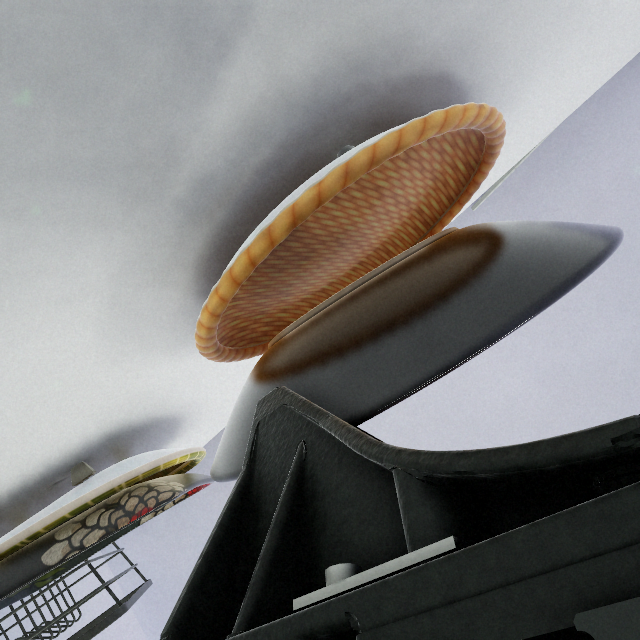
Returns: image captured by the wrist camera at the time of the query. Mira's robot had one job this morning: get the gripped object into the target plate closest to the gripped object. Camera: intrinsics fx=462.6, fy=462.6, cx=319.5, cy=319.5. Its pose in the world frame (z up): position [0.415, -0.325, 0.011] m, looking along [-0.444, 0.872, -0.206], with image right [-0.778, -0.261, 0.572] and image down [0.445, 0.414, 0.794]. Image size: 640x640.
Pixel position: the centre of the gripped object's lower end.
(359, 288)

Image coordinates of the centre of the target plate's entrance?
(357, 261)

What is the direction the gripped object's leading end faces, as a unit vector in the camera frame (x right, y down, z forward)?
[-0.53, -0.85, 0.05]

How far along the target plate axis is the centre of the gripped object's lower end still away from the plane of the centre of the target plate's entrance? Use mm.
13.9 mm

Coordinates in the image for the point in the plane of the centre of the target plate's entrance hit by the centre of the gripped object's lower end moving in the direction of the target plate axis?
(342, 265)

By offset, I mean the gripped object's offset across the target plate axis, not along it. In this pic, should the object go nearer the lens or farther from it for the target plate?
Farther

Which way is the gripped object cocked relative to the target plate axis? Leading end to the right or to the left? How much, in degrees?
5° right

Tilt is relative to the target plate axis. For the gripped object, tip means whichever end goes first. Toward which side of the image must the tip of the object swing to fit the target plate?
Left

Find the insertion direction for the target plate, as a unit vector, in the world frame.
[0.00, 0.00, -1.00]

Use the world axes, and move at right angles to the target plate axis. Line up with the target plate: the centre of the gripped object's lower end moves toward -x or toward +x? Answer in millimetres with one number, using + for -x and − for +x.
11.8

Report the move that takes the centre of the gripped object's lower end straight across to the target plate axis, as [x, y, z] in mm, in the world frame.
[-11.8, 4.5, 0.0]

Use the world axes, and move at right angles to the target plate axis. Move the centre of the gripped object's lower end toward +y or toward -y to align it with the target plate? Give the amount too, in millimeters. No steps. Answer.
4.5 mm +y

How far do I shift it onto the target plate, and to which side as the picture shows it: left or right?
7.2 mm to the right

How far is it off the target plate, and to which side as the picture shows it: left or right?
7.2 mm to the left

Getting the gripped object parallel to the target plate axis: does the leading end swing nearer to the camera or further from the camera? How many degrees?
8° further

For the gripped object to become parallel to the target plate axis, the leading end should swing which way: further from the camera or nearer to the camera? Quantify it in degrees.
8° further

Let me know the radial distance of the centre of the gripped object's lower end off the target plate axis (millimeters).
12.6

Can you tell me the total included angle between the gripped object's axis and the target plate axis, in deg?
10
